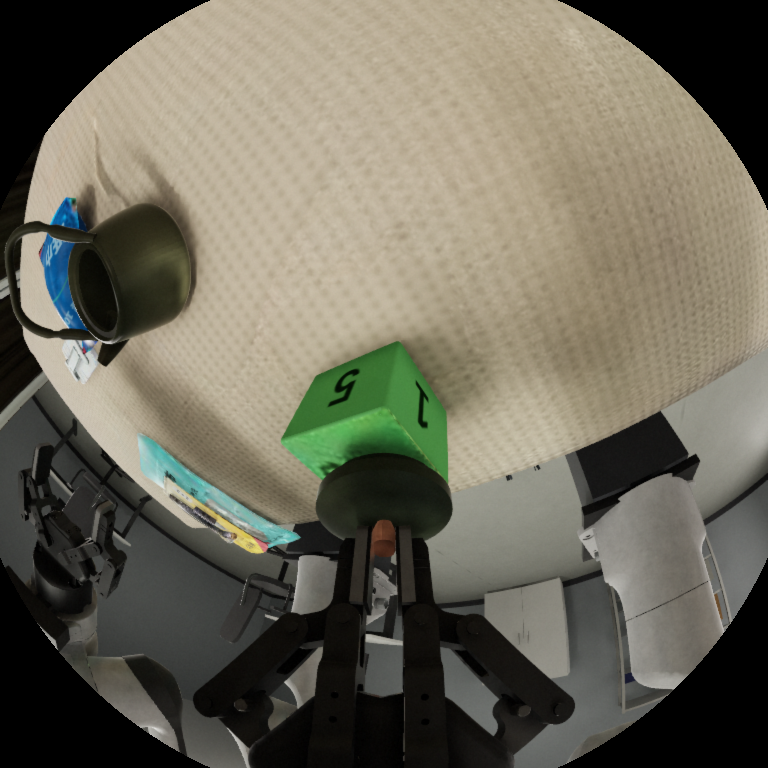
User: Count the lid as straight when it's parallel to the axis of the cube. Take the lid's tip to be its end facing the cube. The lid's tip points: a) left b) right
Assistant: a

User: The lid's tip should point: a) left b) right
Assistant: b

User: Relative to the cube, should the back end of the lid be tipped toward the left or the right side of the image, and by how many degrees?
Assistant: Toward the left side, 5.9 degrees

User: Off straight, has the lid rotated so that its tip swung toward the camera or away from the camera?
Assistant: Away from the camera

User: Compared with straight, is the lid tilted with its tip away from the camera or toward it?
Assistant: It's tilted with its tip away from the camera.

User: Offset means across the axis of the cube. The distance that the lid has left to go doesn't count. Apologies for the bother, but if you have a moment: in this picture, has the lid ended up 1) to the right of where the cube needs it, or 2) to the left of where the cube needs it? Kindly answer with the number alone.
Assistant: 1

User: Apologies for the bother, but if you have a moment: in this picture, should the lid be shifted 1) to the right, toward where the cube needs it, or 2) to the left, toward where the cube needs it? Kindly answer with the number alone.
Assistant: 2

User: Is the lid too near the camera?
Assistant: No

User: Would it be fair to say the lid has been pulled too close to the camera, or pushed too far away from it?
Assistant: pushed
